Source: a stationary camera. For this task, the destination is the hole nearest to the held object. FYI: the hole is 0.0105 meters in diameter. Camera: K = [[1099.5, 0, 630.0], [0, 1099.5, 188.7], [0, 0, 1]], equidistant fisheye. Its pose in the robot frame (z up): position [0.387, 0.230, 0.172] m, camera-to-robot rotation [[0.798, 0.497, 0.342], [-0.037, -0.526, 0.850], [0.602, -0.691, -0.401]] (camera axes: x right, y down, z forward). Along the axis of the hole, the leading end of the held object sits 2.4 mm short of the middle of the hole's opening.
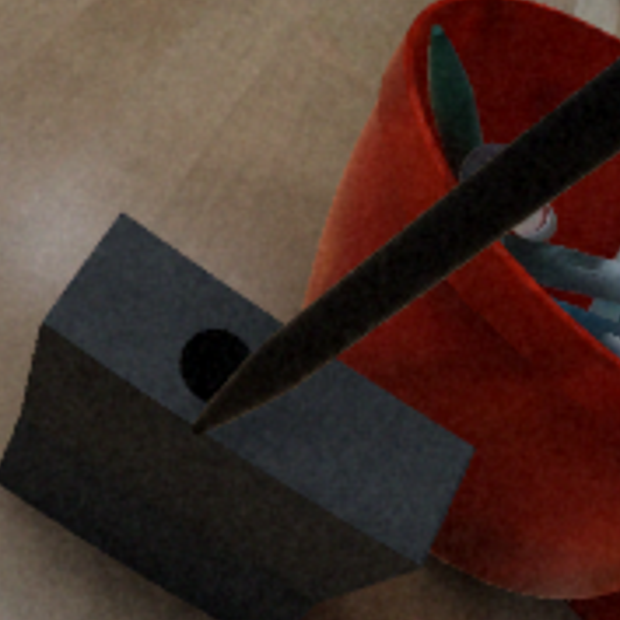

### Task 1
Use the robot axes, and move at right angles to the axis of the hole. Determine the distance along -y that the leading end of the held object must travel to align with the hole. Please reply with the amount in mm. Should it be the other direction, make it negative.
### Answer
-9.0

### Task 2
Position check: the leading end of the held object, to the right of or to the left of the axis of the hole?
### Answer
Left

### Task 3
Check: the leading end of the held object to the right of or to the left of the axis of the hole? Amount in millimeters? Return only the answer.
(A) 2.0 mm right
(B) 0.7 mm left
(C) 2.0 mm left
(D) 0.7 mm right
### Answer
C

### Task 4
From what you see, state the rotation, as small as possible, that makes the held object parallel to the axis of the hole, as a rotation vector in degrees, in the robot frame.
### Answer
[12, -9, -4]

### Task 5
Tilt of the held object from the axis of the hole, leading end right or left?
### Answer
Left

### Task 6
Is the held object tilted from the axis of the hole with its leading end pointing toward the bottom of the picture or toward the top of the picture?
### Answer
Down

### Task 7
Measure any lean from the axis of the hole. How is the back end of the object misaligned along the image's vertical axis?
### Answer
Tilted up

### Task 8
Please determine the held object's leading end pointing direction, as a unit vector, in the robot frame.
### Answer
[-0.14, 0.21, -0.97]

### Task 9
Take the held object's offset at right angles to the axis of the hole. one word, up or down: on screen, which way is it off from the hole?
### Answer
down

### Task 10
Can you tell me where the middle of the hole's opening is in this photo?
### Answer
x=218, y=366

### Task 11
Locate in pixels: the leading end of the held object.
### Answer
x=196, y=429

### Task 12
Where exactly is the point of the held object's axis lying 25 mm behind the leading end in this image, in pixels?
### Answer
x=293, y=354

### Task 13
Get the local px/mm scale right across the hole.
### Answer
7.4

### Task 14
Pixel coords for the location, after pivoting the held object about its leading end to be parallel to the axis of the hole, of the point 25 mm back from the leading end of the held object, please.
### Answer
x=244, y=373

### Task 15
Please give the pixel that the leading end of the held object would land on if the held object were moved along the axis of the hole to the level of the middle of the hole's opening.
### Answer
x=193, y=433
